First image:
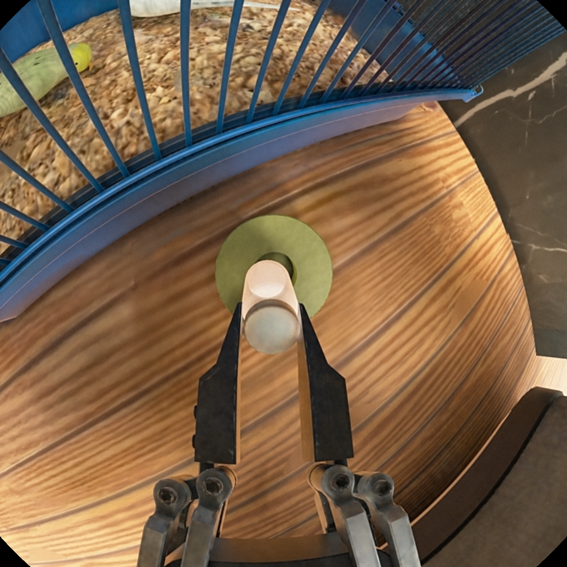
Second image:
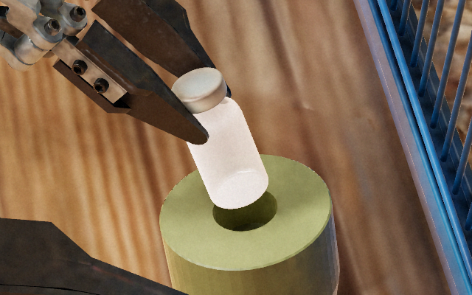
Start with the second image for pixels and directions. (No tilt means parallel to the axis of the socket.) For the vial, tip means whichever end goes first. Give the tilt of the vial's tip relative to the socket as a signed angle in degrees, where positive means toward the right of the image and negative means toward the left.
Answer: +10°

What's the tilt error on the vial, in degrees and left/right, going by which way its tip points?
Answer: 10° right

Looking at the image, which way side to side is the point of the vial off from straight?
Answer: Right

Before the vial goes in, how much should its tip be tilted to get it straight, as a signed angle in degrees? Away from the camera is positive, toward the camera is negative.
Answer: +3°

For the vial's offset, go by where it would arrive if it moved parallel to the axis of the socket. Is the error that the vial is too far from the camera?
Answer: Yes
